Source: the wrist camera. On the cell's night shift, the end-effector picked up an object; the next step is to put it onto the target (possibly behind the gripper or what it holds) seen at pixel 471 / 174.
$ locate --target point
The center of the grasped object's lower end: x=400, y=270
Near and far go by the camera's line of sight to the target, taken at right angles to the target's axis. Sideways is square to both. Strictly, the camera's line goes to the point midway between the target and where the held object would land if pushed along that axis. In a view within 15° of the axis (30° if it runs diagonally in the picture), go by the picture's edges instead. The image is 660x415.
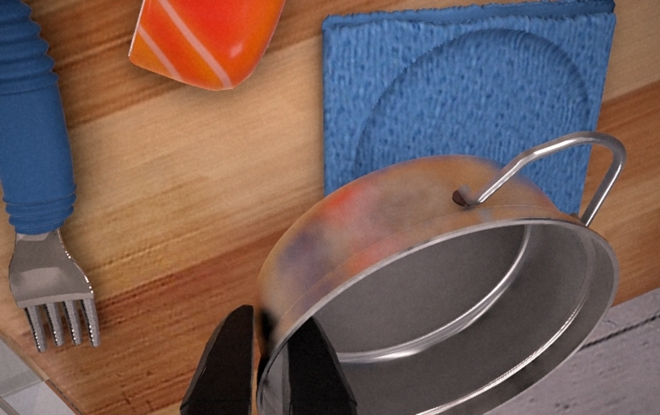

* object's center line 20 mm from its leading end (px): x=426, y=323
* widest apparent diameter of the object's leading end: 299 px
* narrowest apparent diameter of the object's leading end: 176 px
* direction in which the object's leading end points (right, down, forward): [-0.28, -0.66, 0.69]

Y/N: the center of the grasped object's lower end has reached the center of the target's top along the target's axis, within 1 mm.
no
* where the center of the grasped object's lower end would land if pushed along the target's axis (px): x=363, y=204
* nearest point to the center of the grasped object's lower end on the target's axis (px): x=527, y=232

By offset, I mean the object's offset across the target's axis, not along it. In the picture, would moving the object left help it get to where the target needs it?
No

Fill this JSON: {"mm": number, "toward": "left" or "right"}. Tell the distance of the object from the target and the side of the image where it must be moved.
{"mm": 37.7, "toward": "right"}

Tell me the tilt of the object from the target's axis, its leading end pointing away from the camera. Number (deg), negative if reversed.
-11

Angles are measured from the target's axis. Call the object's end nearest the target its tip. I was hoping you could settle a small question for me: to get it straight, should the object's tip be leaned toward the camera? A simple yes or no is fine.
No
